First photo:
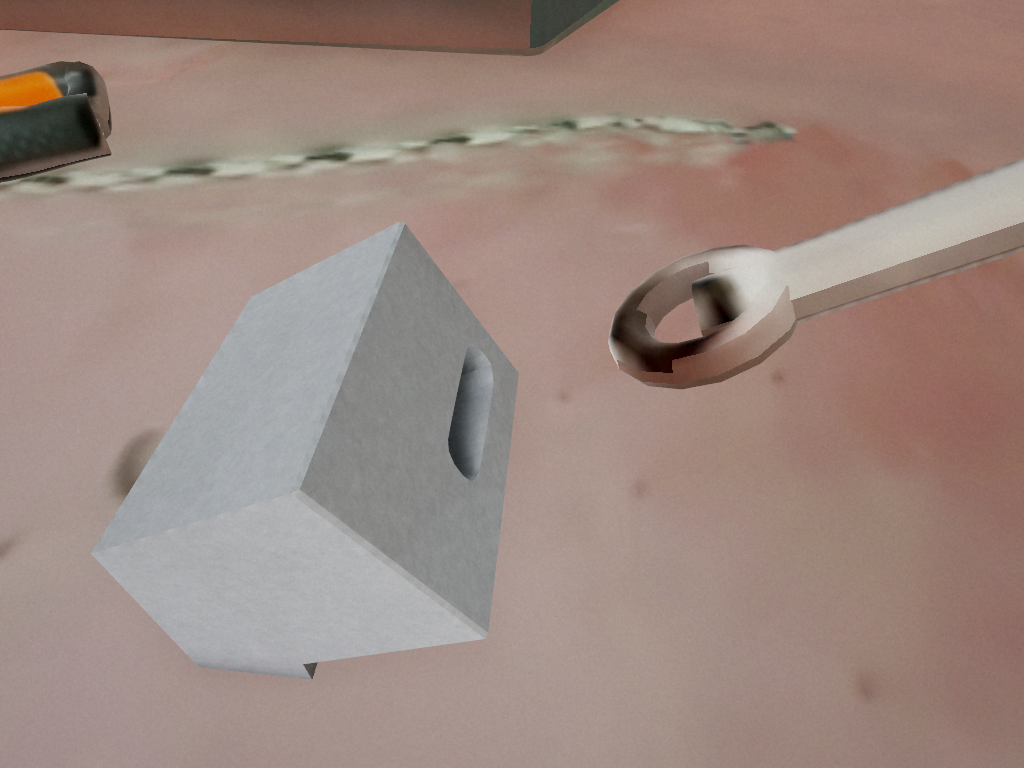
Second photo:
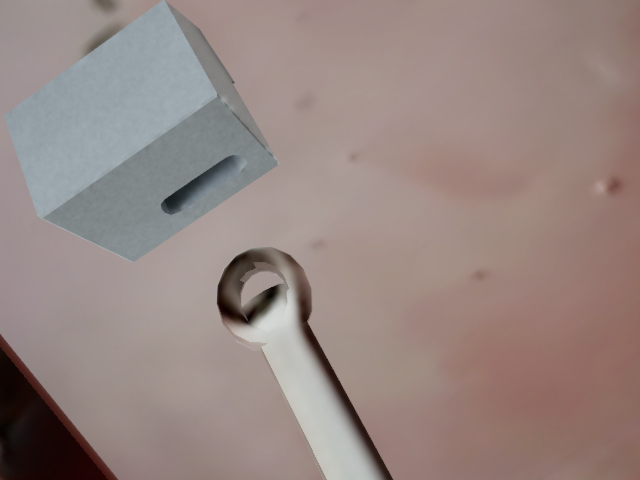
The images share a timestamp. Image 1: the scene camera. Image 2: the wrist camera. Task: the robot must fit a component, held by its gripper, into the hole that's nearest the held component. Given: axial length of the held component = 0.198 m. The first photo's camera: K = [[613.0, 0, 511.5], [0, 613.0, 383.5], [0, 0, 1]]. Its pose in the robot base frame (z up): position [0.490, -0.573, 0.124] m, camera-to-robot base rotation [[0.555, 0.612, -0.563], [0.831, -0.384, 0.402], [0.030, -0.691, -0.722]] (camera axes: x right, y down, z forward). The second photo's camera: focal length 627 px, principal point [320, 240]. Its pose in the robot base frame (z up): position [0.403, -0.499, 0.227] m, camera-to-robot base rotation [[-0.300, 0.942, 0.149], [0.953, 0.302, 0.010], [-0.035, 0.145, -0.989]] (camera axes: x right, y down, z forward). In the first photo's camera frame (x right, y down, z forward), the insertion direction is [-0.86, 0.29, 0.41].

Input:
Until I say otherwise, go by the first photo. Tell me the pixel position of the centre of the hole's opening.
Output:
[473, 407]
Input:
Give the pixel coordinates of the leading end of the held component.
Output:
[608, 345]
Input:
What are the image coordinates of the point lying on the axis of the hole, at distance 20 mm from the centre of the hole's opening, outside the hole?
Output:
[572, 374]
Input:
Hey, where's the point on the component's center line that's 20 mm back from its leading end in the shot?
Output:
[733, 303]
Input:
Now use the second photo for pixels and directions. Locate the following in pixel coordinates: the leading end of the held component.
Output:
[239, 253]
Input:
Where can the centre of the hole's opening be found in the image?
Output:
[203, 185]
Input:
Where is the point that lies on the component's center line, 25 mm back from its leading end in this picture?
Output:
[278, 329]
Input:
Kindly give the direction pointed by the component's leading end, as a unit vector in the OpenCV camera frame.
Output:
[-0.46, -0.78, 0.43]
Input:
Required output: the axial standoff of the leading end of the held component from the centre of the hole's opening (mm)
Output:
27.7
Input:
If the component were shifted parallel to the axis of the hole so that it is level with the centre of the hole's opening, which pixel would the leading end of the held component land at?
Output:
[202, 179]
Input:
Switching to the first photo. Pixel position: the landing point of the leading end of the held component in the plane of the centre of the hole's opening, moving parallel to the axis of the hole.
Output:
[466, 394]
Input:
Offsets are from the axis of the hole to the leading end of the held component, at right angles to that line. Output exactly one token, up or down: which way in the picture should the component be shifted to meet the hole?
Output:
down
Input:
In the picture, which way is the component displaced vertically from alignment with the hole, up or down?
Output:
Up
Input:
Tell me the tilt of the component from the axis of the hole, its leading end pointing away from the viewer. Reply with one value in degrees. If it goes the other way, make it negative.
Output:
-1
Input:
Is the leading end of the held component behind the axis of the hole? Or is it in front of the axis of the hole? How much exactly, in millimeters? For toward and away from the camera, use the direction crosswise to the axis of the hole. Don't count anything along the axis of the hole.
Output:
0.9 mm in front
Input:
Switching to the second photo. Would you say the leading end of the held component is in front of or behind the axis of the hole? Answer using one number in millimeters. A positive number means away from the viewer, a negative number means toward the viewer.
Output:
-2.8
